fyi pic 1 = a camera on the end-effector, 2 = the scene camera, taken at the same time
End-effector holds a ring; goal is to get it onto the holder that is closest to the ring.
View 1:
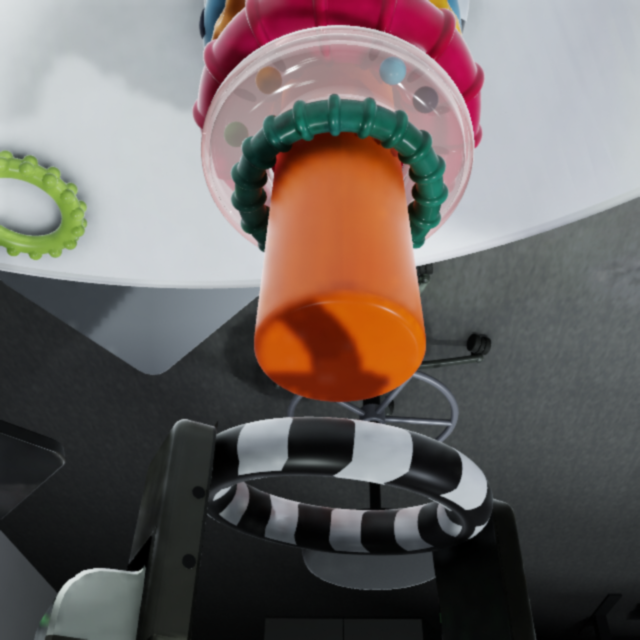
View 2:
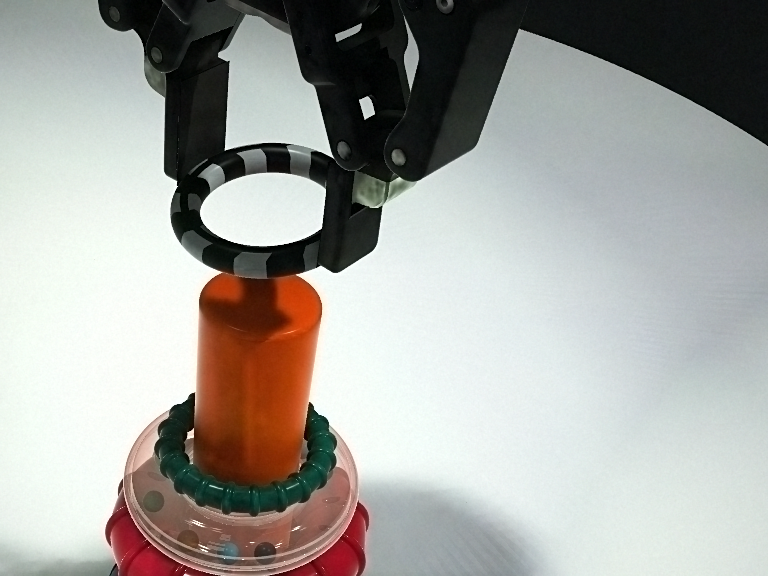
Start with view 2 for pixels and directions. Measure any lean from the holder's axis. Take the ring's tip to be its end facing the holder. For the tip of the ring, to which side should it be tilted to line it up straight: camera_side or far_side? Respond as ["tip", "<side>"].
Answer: ["tip", "camera_side"]
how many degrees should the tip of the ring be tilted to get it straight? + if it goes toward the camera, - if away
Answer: +8°
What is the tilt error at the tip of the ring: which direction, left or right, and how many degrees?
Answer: Right, 7°
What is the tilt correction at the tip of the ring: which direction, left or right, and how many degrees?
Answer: Left, 7°
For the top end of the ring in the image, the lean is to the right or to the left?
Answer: left
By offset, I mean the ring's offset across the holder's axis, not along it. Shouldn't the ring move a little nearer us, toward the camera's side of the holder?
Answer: Yes
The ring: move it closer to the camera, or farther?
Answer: Closer
